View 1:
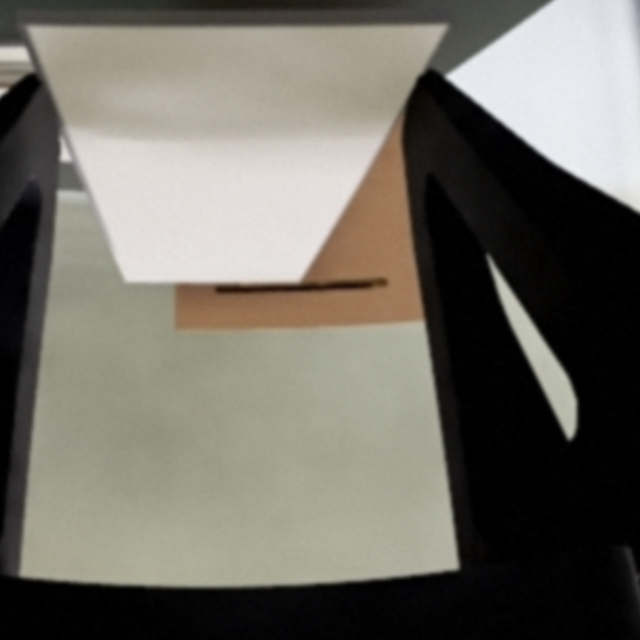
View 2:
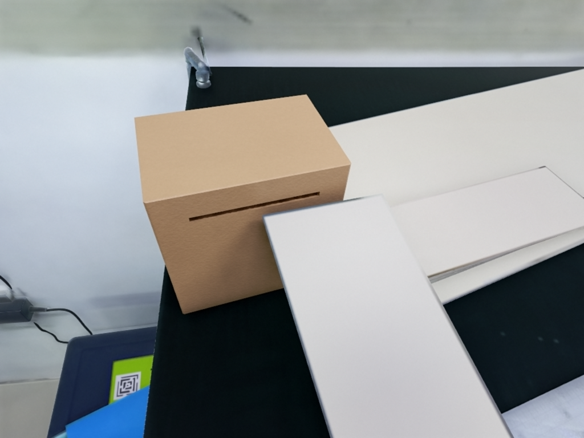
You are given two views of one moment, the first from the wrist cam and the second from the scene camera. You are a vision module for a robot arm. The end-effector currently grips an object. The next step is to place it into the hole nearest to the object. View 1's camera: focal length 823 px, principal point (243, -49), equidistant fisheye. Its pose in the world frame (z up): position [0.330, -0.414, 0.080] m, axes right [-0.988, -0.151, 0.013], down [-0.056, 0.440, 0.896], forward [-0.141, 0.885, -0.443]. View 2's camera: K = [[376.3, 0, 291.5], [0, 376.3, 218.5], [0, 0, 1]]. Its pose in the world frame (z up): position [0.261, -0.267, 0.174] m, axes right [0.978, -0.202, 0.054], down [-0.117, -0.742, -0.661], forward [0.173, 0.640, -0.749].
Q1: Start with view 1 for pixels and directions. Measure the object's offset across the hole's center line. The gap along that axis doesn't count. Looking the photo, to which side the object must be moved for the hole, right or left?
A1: Right
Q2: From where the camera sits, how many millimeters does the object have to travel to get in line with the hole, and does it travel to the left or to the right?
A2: 27 mm, to the right
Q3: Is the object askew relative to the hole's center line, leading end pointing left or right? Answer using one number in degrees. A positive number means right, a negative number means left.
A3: -1
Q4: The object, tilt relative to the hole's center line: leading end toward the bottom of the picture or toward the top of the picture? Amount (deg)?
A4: down, 7°
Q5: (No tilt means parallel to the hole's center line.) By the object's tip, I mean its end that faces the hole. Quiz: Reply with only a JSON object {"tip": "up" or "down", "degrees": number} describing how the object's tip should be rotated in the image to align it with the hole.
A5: {"tip": "up", "degrees": 7}
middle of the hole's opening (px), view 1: (302, 286)
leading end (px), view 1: (213, 280)
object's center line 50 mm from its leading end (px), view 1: (216, 242)
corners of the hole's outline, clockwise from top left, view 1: (215, 283), (387, 277), (387, 286), (215, 292)
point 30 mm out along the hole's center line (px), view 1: (313, 280)
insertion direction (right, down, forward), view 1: [-0.03, 0.44, 0.90]
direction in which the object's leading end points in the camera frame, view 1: [-0.05, 0.55, 0.83]
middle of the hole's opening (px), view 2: (257, 206)
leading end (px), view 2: (324, 204)
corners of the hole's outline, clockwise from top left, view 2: (188, 218), (319, 191), (319, 196), (189, 222)
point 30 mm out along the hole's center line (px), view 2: (280, 268)
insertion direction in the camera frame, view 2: [-0.32, -0.72, 0.61]
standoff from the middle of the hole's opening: 4 mm
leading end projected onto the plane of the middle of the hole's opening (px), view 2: (320, 197)
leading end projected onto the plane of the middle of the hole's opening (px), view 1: (213, 281)
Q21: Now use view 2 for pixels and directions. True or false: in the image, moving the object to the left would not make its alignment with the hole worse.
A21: True
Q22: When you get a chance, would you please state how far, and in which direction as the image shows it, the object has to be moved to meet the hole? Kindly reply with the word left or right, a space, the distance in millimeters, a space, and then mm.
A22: left 25 mm
